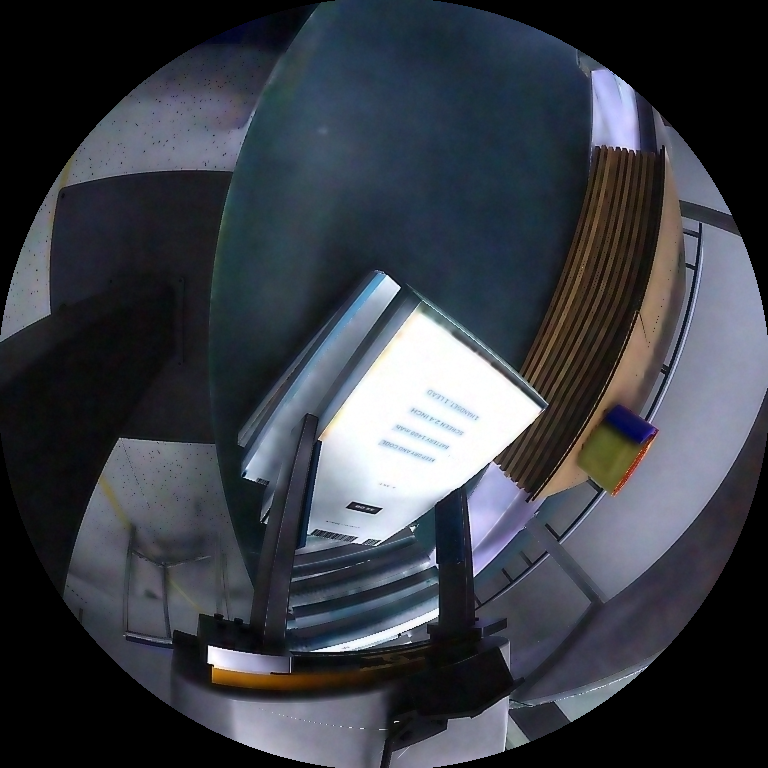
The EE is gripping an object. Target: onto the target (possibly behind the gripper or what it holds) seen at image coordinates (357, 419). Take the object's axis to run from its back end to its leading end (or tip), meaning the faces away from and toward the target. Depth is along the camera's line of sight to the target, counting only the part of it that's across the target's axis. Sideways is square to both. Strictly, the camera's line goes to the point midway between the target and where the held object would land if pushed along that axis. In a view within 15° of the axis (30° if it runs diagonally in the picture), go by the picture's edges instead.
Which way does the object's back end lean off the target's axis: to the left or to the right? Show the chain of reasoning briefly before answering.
Leading end at (382, 445)
20 mm back along its center line: (388, 474)
If it were straight, that would be at (397, 470)
The difference has a component of 9.9 px to the left
At about 1.98 px/mm, that's 9.9 / 1.98 = 5.0 mm
Its back end leans asin(5.0 / 20) = 14° that way, so its leading end points to the right
Answer: left
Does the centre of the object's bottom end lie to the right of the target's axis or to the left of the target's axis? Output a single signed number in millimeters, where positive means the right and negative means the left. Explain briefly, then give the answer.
Leading end at (382, 445), target at (357, 419)
Gap along the axis ≈ 27.7 mm
Pushed straight on, it lands at (365, 418)
Its miss has a component of 8.1 px to the right
Scale that way ≈ 1.58 px/mm
Offset = 8.1 / 1.58 = 5.1 mm
Answer: 5.1
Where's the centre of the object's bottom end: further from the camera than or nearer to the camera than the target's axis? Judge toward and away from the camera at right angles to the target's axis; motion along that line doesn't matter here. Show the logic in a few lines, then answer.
Leading end at (382, 445), target at (357, 419)
Gap along the axis ≈ 27.7 mm
Pushed straight on, it lands at (365, 418)
Its miss has a component of 3.0 px further from the camera
Scale that way ≈ 1.22 px/mm
Offset = 3.0 / 1.22 = 2.5 mm
Answer: further
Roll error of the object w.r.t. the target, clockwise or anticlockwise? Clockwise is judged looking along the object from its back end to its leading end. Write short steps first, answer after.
Across its leading end, its midline runs from (310, 417) to (437, 465)
Matched to the target, that would run from (317, 408) to (430, 470)
So it's rolled about 8° anticlockwise
Answer: anticlockwise
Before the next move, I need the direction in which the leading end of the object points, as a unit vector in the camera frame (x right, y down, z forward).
[-0.15, -0.56, 0.82]
